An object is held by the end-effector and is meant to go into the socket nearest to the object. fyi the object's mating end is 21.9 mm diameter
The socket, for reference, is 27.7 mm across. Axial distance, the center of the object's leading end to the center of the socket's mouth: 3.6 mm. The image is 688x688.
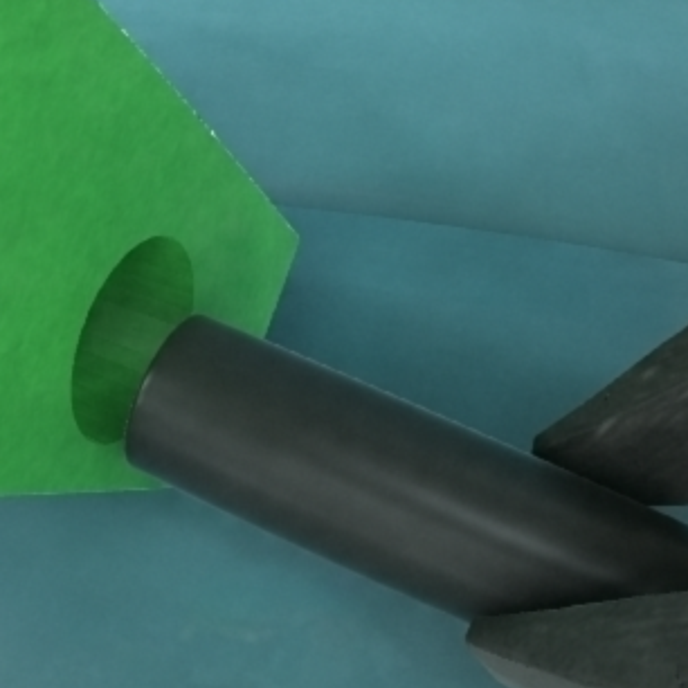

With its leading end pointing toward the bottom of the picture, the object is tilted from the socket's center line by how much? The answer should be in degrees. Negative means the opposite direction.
-3

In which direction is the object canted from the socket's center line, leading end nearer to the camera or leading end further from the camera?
nearer

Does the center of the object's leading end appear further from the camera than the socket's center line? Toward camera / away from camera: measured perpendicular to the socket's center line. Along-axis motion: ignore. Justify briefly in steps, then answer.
Leading end at (165, 389), socket at (138, 342)
Gap along the axis ≈ 3.6 mm
Pushed straight in, it lands at (141, 380)
Its miss has a component of 16.6 px further from the camera
Scale that way ≈ 3.46 px/mm
Offset = 16.6 / 3.46 = 4.8 mm
Final answer: yes

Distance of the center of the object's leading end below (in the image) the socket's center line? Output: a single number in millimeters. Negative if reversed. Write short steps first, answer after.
Leading end at (165, 389), socket at (138, 342)
Gap along the axis ≈ 3.6 mm
Pushed straight in, it lands at (141, 380)
Its miss has a component of 33.9 px toward the bottom of the picture
Scale that way ≈ 7.76 px/mm
Offset = 33.9 / 7.76 = 4.4 mm
Final answer: +4.4

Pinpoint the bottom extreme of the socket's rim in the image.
(98, 444)

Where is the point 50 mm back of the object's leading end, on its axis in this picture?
(523, 549)

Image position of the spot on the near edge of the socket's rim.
(85, 318)

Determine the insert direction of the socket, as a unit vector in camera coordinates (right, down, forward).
[-0.86, -0.32, 0.40]

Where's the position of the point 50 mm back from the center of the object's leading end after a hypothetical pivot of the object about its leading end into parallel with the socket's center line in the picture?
(539, 533)

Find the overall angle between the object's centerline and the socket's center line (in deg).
8°
